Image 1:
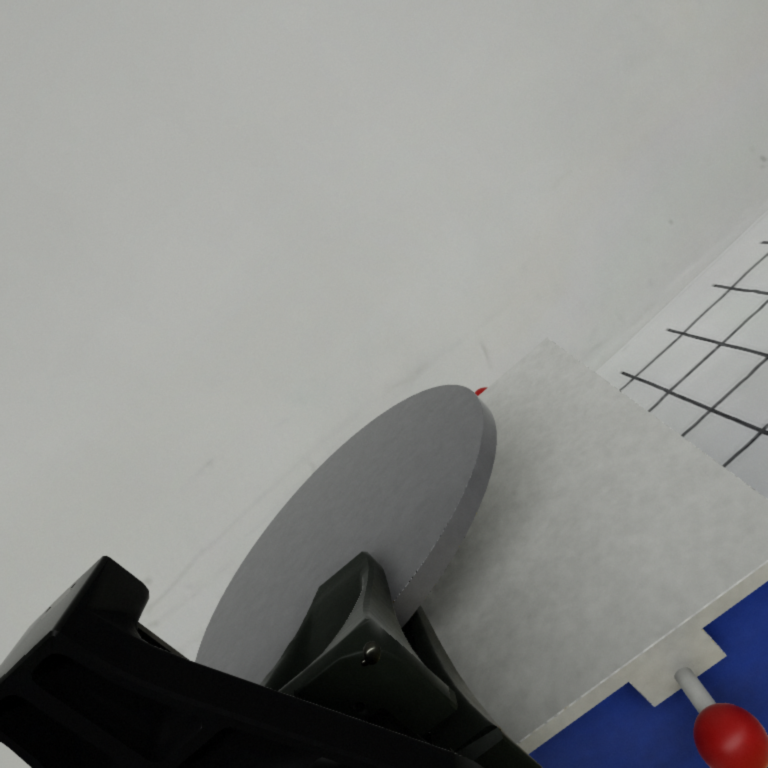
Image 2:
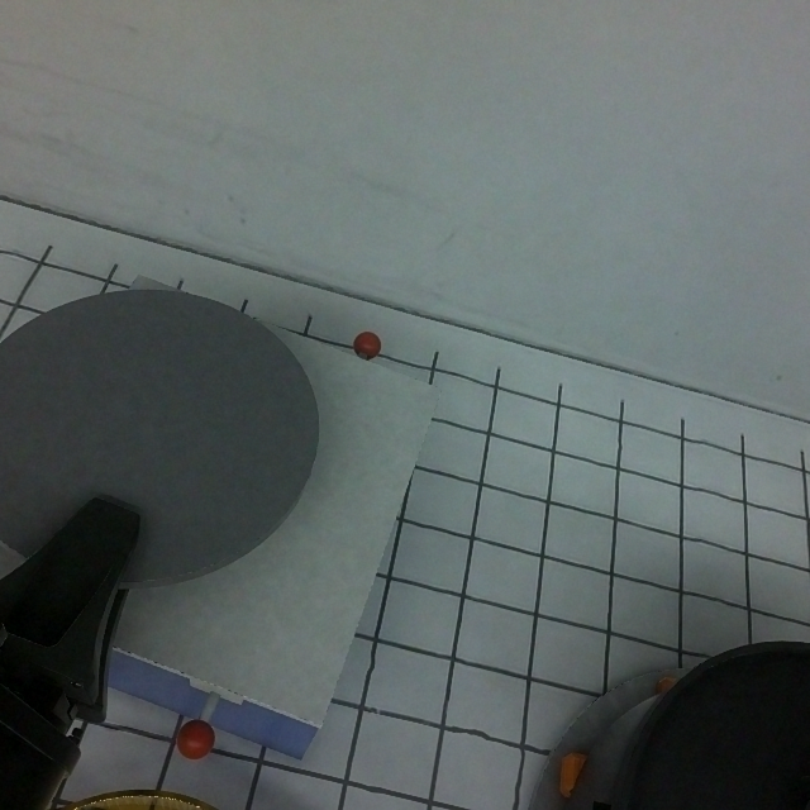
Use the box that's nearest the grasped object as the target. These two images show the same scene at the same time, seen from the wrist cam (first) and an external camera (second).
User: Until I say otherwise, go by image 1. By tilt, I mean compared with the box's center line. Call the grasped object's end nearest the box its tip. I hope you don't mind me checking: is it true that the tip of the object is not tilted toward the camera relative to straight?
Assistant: No

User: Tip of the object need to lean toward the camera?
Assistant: No

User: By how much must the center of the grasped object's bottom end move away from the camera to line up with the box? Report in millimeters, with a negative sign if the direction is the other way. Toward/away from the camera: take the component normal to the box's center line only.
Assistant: 0

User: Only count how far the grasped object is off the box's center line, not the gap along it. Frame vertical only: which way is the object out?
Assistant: Toward the bottom

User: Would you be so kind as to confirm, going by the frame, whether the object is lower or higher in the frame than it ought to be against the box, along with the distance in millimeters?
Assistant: Lower, 31 mm
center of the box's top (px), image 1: [459, 537]
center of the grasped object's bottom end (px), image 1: [344, 539]
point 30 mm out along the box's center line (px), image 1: [412, 491]
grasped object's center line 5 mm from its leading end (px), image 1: [335, 531]
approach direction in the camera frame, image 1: [0.66, 0.68, 0.31]
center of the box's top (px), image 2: [218, 471]
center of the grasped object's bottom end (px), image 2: [146, 427]
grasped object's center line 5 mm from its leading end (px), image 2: [145, 421]
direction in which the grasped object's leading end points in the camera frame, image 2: [-0.18, 0.57, 0.80]
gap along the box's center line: 38 mm
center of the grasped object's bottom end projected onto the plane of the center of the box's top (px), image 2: [151, 466]
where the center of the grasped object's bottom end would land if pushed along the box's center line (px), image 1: [409, 596]

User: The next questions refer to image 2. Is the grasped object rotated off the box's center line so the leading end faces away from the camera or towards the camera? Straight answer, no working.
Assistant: towards

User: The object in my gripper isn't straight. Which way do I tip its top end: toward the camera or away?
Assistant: Toward the camera.
